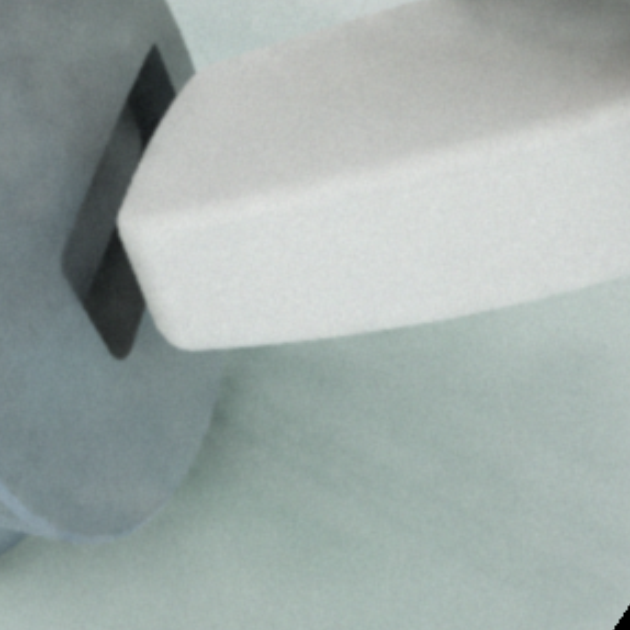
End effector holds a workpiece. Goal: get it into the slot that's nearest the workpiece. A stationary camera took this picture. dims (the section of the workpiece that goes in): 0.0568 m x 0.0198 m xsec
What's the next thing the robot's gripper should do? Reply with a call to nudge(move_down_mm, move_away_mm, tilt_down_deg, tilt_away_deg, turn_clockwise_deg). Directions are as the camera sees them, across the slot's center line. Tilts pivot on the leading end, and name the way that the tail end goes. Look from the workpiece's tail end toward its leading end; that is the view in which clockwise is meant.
nudge(-1.8, 0.1, 1, 0, -9)
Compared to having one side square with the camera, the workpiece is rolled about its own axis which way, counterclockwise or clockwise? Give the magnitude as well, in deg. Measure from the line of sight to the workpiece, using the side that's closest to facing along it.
counterclockwise, 24°
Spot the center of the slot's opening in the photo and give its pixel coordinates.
(146, 173)
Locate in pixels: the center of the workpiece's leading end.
(174, 180)
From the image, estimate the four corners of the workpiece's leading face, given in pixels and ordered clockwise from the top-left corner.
(183, 72), (214, 162), (150, 351), (98, 215)
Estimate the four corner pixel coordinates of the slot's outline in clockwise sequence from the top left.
(152, 36), (190, 131), (121, 378), (53, 256)
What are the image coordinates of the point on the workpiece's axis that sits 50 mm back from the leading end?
(510, 100)
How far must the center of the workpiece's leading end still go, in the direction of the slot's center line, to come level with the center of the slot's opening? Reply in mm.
4.3 mm
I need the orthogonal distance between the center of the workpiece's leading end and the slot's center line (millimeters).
1.8 mm
